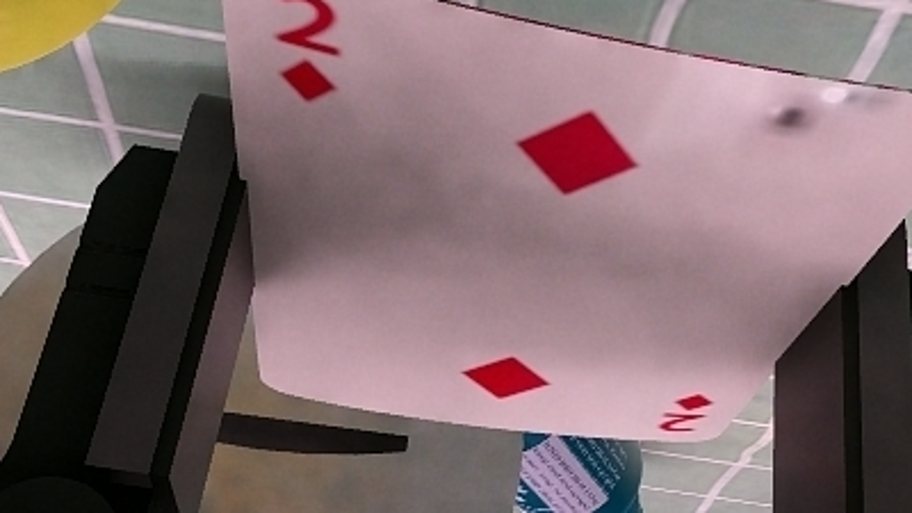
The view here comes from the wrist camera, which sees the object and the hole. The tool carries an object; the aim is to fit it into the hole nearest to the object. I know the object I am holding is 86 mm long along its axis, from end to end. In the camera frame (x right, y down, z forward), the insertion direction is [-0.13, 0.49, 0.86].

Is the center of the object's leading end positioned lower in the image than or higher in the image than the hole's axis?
Lower
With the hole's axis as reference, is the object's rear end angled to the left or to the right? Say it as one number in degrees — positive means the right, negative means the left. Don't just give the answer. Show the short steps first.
Leading end at [490, 421]
50 mm back along its center line: [543, 250]
If it were straight, that would be at [532, 264]
The difference has a component of 11.1 px to the right
At about 10.76 px/mm, that's 11.1 / 10.76 = 1.0 mm
Its rear end leans asin(1.0 / 50) = 1° that way, so its leading end points to the left
Final answer: 1
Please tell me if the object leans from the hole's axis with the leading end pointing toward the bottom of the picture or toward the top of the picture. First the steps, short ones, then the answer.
Leading end at [490, 421]
50 mm back along its center line: [543, 250]
If it were straight, that would be at [532, 264]
The difference has a component of 14.7 px toward the top of the picture
At about 9.99 px/mm, that's 14.7 / 9.99 = 1.5 mm
Its rear end leans asin(1.5 / 50) = 2° that way, so its leading end points toward the bottom of the picture
Final answer: Down
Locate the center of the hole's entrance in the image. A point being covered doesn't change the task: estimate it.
[237, 429]
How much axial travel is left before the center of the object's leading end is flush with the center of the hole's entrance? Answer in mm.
81.0 mm
